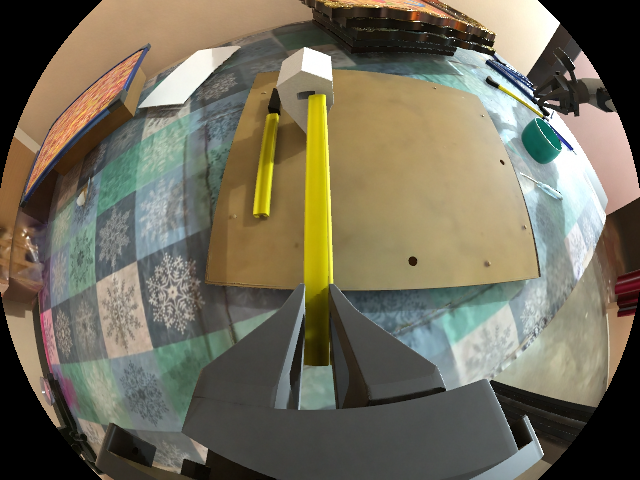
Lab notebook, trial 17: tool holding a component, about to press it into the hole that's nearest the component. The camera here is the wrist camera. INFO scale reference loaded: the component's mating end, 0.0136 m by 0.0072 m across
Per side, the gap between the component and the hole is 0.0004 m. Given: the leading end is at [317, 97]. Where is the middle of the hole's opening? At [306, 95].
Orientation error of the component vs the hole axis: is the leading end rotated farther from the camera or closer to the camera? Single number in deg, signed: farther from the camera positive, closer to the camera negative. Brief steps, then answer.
If it were straight, the component would be seen about 37° from end-on
It's seen about 40° from end-on
Its tail end leans 40 - 37 = 3° farther from the camera, so its leading end points closer to the camera
=> -3
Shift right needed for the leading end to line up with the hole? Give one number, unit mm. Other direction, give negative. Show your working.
Leading end at [317, 97], hole at [306, 95]
Gap along the axis ≈ 2.6 mm
Pushed straight in, it lands at [317, 95]
Its miss has a component of 11.0 px right
Scale that way ≈ 1.29 px/mm
Offset = 11.0 / 1.29 = 8.5 mm
=> -8.5
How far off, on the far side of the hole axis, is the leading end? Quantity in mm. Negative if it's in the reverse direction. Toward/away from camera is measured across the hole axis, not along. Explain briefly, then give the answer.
Leading end at [317, 97], hole at [306, 95]
Gap along the axis ≈ 2.6 mm
Pushed straight in, it lands at [317, 95]
Its miss has a component of 0.0 px farther from the camera
Scale that way ≈ 0.97 px/mm
Offset = 0.0 / 0.97 = 0.0 mm
=> 0.0
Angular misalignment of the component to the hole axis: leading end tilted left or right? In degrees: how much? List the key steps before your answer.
Leading end at [317, 97]
50 mm back along its center line: [316, 145]
If it were straight, that would be at [316, 143]
The difference has a component of 0.9 px right
At about 1.56 px/mm, that's 0.9 / 1.56 = 0.6 mm
Its tail end leans asin(0.6 / 50) = 1° that way, so its leading end points left
=> left, 1°
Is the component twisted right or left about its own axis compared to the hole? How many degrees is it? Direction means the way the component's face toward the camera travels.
0°
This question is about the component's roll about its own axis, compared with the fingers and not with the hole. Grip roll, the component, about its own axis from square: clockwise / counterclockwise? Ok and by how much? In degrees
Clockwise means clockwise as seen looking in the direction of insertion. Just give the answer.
counterclockwise, 7°
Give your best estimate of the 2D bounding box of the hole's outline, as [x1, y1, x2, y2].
[296, 90, 315, 99]
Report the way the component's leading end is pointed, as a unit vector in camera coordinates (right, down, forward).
[0.00, -0.97, 0.24]
